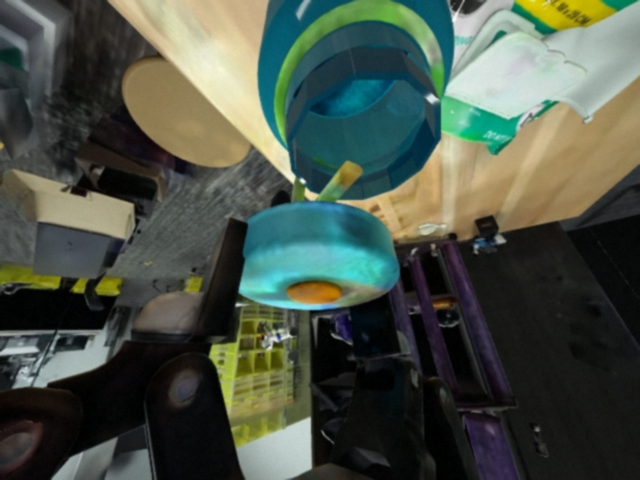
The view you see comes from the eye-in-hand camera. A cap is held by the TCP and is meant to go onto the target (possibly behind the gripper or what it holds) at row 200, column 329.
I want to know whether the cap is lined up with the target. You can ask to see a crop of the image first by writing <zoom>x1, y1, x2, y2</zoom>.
<zoom>180, 100, 420, 340</zoom>
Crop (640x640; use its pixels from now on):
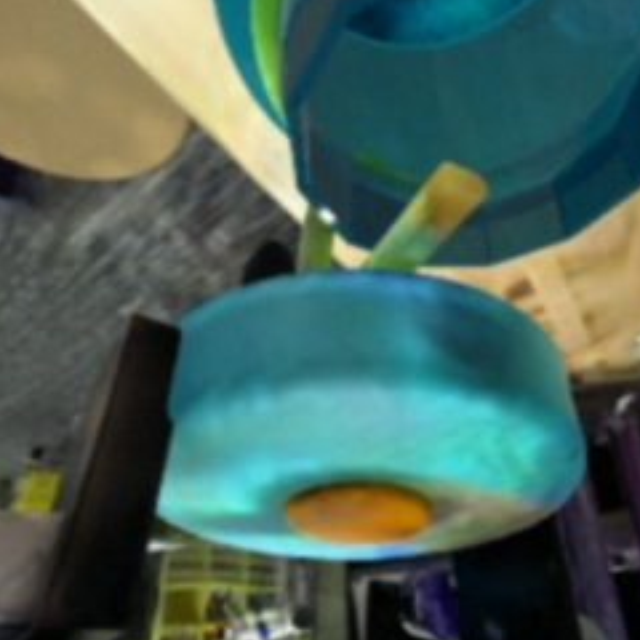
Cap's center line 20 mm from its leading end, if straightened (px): (361, 526)
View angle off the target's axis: 53°
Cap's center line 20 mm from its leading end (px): (360, 521)
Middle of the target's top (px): (398, 267)
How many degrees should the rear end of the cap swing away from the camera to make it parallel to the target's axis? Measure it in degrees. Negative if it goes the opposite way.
8
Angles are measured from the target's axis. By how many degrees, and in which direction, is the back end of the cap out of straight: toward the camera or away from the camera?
8°, toward the camera
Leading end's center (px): (357, 408)
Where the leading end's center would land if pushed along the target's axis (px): (353, 273)
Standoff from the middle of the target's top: 29 mm
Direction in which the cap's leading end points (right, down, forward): [-0.03, -0.83, 0.56]
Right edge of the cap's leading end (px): (558, 398)
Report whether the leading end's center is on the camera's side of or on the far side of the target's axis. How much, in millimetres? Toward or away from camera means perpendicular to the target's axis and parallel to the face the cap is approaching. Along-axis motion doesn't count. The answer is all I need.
Far side, 1 mm
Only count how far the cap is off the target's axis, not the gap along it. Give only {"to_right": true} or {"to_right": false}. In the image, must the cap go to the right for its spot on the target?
{"to_right": true}
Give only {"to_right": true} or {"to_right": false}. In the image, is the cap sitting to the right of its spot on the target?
{"to_right": false}
